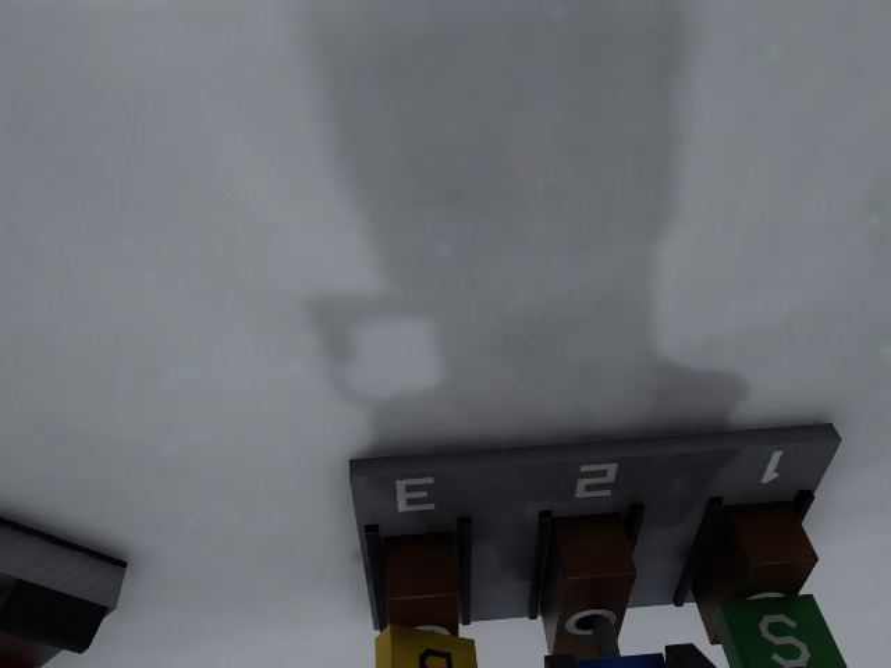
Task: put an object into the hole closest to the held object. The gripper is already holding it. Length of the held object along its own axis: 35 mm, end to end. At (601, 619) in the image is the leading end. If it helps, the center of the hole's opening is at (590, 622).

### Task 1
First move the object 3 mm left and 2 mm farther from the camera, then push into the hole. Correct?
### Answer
No. Swing the object's tail end 8° closer to the camera, pivoting on its leading end. Then make that move, and slide it straight in.

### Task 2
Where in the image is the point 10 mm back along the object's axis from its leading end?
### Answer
(609, 658)

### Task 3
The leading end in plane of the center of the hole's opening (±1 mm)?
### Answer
Yes

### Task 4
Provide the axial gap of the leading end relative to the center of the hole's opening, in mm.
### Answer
1 mm

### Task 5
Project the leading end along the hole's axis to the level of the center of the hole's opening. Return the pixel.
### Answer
(600, 617)

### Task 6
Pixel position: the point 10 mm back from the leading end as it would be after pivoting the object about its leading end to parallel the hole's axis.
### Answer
(610, 656)
